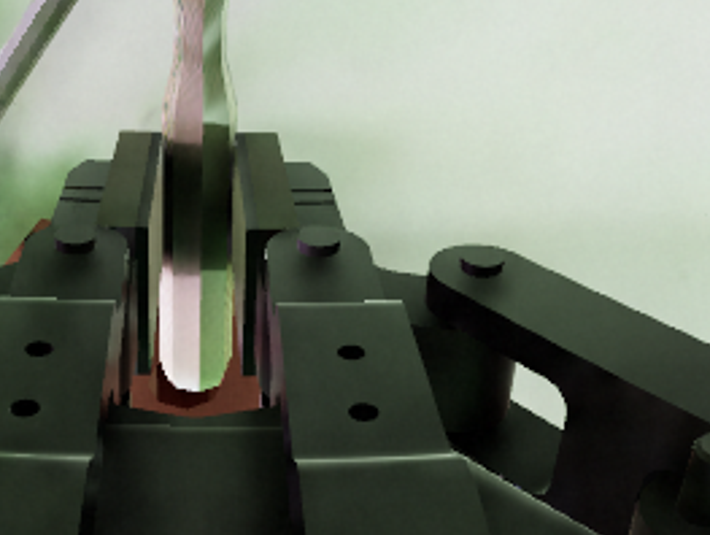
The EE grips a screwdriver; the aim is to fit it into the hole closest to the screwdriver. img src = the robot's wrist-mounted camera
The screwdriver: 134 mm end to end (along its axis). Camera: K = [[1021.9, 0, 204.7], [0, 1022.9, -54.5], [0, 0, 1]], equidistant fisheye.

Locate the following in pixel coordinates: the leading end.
[195, 373]
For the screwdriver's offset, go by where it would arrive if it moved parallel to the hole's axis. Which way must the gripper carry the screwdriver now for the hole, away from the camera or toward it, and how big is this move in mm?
Away from the camera, 7 mm.
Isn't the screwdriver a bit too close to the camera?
Yes
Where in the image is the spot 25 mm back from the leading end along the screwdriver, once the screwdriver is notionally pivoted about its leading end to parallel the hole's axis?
[195, 255]
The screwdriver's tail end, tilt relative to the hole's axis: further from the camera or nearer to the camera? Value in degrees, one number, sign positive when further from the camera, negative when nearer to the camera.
8.0
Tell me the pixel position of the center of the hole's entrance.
[184, 382]
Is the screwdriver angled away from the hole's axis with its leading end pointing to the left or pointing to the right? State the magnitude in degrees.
Left, 0.3 degrees
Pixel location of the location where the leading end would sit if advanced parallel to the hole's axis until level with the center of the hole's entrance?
[195, 408]
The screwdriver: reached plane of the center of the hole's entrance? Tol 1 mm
No
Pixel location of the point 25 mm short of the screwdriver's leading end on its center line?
[196, 244]
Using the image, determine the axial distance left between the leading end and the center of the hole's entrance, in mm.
8 mm
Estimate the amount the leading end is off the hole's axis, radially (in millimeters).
7 mm
